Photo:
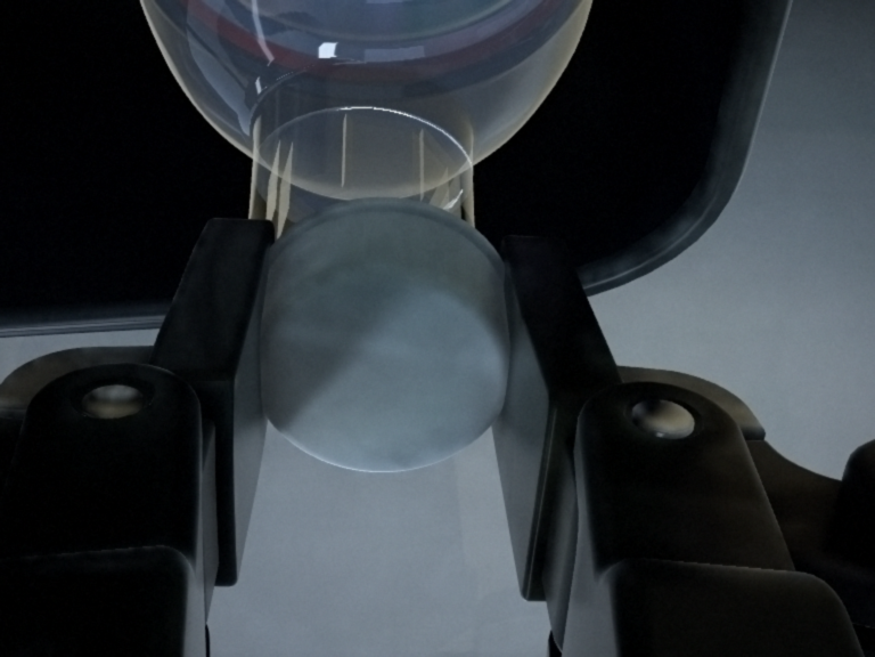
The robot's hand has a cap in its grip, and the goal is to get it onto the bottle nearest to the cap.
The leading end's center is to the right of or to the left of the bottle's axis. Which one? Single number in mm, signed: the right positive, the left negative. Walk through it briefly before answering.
Leading end at [383, 311], bottle at [362, 241]
Gap along the axis ≈ 7.2 mm
Pushed straight on, it lands at [383, 256]
Its miss has a component of 21.9 px to the right
Scale that way ≈ 8.88 px/mm
Offset = 21.9 / 8.88 = 2.5 mm
Final answer: 2.5
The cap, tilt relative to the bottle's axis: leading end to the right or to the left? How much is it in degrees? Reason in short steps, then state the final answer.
Leading end at [383, 311]
10 mm back along its center line: [382, 367]
If it were straight, that would be at [382, 393]
The difference has a component of 1.1 px to the left
At about 9.55 px/mm, that's 1.1 / 9.55 = 0.1 mm
Its back end leans asin(0.1 / 10) = 1° that way, so its leading end points to the right
Final answer: right, 1°
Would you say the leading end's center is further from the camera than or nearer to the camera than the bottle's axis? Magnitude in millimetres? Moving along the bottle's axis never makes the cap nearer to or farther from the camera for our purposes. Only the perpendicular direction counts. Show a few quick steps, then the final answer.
Leading end at [383, 311], bottle at [362, 241]
Gap along the axis ≈ 7.2 mm
Pushed straight on, it lands at [383, 256]
Its miss has a component of 14.6 px further from the camera
Scale that way ≈ 4.79 px/mm
Offset = 14.6 / 4.79 = 3.0 mm
Final answer: further, 3.0 mm
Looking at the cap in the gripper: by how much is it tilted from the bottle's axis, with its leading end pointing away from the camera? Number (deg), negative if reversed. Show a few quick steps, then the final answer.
If it were straight, the cap would be seen about 61° from end-on
It's seen about 35° from end-on
Its back end leans 61 - 35 = 26° nearer to the camera, so its leading end points further from the camera
Final answer: 26
